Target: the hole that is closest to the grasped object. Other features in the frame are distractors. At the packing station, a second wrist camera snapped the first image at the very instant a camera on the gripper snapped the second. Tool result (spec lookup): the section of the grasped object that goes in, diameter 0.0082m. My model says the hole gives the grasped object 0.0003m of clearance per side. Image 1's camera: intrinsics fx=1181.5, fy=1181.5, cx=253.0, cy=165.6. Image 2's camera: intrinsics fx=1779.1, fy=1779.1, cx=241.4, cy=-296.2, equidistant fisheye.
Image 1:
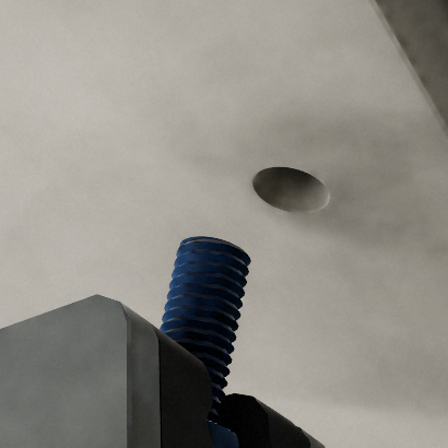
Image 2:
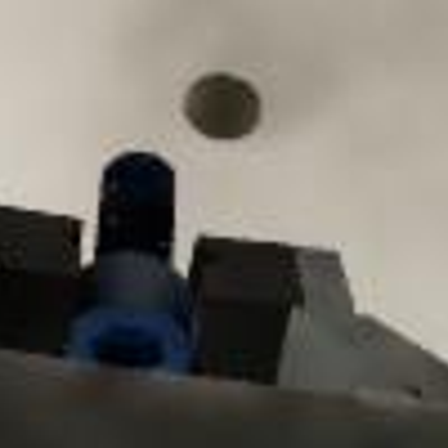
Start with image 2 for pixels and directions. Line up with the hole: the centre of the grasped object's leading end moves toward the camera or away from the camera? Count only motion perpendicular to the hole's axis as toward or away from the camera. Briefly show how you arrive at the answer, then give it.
Image 2: leading end at (138, 178), hole at (222, 108)
Image 1: leading end at (214, 251), hole at (290, 192)
Let g be the gap along the axis, d the offset away from image 2's camera, and s the offset to the right in image 2
s ≈ -7.0 mm
In image 2 it looks 9.7 mm out along the axis: 0.57 g + 0.82 d + 0.02 s = 9.7
In image 1 it looks 8.5 mm out along the axis: 0.84 g + 0.29 d + 0.46 s = 8.5
Solving: g = 12.9 mm, d = 3.0 mm
Answer: Toward
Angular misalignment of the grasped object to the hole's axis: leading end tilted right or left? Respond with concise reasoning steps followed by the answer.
Leading end at (138, 178)
20 mm back along its center line: (129, 297)
If it were straight, that would be at (103, 293)
The difference has a component of 25.9 px right
At about 10.02 px/mm, that's 25.9 / 10.02 = 2.6 mm
Its tail end leans asin(2.6 / 20) = 7° that way, so its leading end points left
Answer: Left
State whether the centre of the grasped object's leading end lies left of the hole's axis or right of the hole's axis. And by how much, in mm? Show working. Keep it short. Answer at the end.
Leading end at (138, 178), hole at (222, 108)
Gap along the axis ≈ 12.9 mm
Pushed straight in, it lands at (158, 113)
Its miss has a component of 60.6 px left
Scale that way ≈ 8.71 px/mm
Offset = 60.6 / 8.71 = 7.0 mm
Answer: Left, 7.0 mm
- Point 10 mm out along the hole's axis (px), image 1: (271, 262)
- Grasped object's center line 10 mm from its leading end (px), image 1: (197, 335)
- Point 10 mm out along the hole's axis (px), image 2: (210, 158)
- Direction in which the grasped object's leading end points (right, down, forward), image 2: [0.00, -0.37, 0.93]
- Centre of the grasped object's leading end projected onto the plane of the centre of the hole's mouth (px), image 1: (243, 158)
